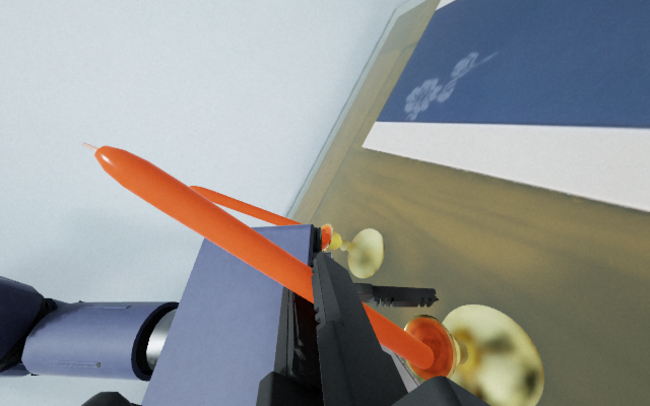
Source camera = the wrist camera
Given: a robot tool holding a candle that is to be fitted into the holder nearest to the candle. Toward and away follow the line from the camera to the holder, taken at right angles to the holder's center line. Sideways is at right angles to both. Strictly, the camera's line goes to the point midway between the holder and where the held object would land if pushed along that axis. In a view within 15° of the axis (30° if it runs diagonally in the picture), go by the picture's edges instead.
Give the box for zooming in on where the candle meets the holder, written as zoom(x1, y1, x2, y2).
zoom(370, 246, 530, 406)
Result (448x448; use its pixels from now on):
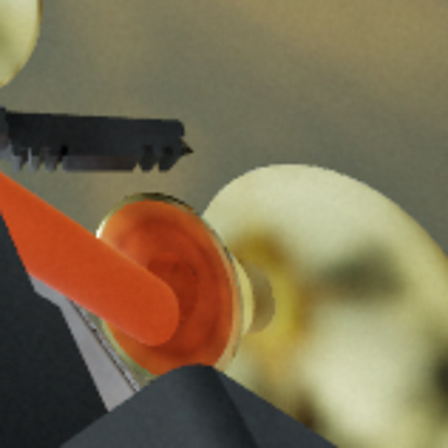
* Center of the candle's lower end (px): [153, 311]
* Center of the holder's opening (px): [156, 284]
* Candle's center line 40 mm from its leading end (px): [22, 228]
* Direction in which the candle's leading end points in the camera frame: [0.71, 0.60, 0.36]
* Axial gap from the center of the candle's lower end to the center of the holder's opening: 1.1 cm
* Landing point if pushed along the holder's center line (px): [185, 314]
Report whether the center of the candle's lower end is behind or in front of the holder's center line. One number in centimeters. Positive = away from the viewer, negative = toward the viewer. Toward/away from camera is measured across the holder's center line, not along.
-0.6
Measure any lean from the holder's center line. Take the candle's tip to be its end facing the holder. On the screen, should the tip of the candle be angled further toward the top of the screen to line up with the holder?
Yes
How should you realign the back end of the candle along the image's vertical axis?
Tilt it down
